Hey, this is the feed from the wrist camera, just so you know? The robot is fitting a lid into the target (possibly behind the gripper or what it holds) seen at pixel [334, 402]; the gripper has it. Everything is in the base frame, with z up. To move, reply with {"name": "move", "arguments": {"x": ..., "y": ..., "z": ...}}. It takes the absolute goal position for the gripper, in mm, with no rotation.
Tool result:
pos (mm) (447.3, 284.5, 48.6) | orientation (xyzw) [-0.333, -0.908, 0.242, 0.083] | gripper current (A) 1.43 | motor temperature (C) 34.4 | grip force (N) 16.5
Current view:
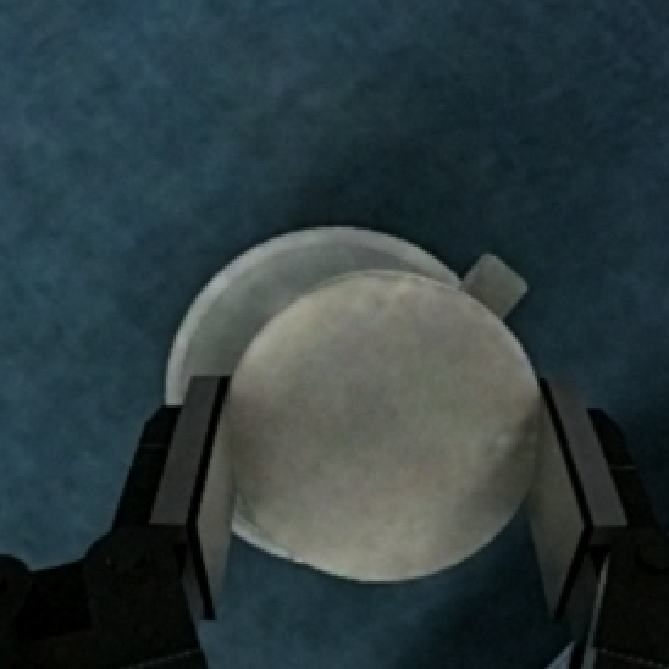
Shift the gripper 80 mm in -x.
{"name": "move", "arguments": {"x": 367.3, "y": 284.5, "z": 48.6}}
